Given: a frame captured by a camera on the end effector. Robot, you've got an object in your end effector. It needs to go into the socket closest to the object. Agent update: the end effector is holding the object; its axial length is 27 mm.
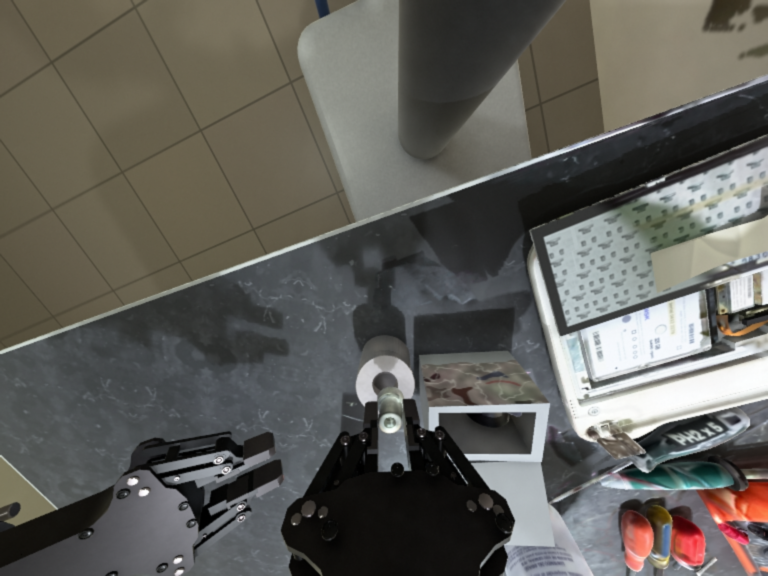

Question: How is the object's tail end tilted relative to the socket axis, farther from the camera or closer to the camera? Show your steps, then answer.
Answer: If it were straight, the object would be seen about 23° from end-on
It's seen about 36° from end-on
Its tail end leans 36 - 23 = 13° farther from the camera, so its leading end points closer to the camera
Answer: Farther

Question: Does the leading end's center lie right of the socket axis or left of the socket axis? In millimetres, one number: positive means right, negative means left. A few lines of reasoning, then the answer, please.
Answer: Leading end at x=390, y=398, socket at x=385, y=385
Gap along the axis ≈ 20.5 mm
Pushed straight in, it lands at x=388, y=388
Its miss has a component of 3.1 px right
Scale that way ≈ 1.21 px/mm
Offset = 3.1 / 1.21 = 2.6 mm
Answer: 2.6

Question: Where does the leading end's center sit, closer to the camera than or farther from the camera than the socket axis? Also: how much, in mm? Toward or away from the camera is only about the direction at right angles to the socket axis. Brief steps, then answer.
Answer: Leading end at x=390, y=398, socket at x=385, y=385
Gap along the axis ≈ 20.5 mm
Pushed straight in, it lands at x=388, y=388
Its miss has a component of 3.6 px farther from the camera
Scale that way ≈ 1.21 px/mm
Offset = 3.6 / 1.21 = 3.0 mm
Answer: 3.0 mm farther

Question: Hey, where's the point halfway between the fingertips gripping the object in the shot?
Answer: x=390, y=407

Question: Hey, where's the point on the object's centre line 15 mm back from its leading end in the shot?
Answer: x=392, y=412

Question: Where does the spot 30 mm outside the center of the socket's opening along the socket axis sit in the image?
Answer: x=387, y=400

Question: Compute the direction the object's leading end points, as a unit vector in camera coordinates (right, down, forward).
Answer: [-0.04, -0.21, 0.98]

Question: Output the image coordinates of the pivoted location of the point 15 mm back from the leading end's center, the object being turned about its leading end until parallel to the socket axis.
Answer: x=392, y=407

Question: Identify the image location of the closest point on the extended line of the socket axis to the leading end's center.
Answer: x=386, y=395

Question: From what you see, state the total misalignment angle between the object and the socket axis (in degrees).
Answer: 13
